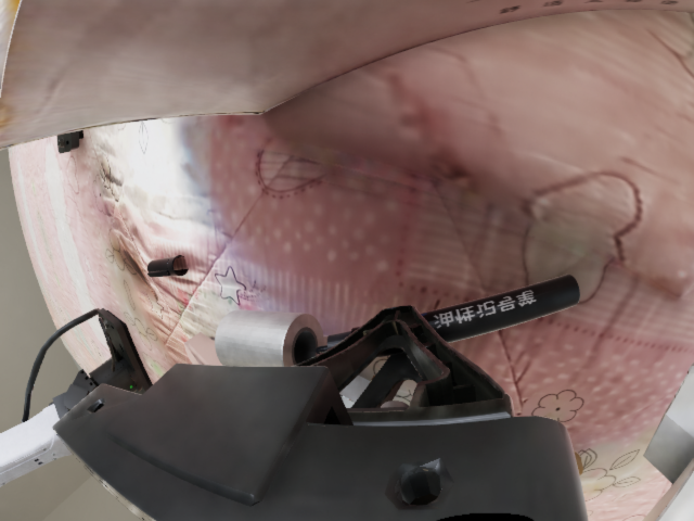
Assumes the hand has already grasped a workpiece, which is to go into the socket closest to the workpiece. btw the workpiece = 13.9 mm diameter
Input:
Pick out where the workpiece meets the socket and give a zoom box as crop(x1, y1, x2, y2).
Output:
crop(260, 290, 370, 400)
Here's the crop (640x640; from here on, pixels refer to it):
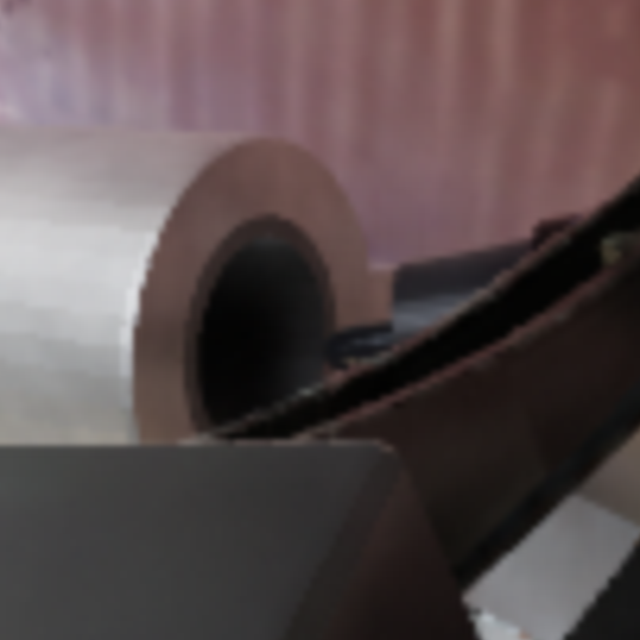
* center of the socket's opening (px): (265, 347)
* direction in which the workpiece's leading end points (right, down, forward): [-0.94, 0.24, 0.24]
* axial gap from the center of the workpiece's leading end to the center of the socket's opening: 2.2 mm
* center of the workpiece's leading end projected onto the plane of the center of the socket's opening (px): (299, 351)
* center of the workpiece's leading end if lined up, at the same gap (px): (290, 350)

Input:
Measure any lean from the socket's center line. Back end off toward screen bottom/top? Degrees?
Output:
Toward screen top, 14.0°

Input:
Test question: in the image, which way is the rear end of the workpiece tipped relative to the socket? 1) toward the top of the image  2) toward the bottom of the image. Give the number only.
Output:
1

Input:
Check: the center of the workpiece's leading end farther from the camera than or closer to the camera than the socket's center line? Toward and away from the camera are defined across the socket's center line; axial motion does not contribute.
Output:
farther

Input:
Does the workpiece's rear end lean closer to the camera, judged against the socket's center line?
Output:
no

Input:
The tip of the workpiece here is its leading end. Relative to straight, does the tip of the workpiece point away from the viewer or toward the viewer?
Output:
toward
